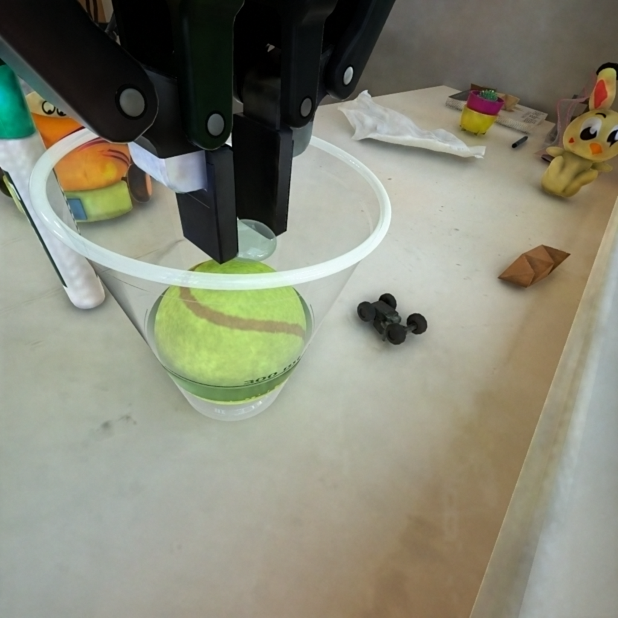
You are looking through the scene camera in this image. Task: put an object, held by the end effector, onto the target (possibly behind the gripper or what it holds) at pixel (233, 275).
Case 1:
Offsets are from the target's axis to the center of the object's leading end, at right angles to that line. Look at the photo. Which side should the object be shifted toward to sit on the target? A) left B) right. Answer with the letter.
A

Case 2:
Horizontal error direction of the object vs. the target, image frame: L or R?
R

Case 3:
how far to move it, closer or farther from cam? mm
closer, 3.6 mm

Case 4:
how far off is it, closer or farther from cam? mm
farther, 3.6 mm

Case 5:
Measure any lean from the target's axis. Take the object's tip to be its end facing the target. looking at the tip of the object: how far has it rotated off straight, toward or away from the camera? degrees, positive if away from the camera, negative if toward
+3°
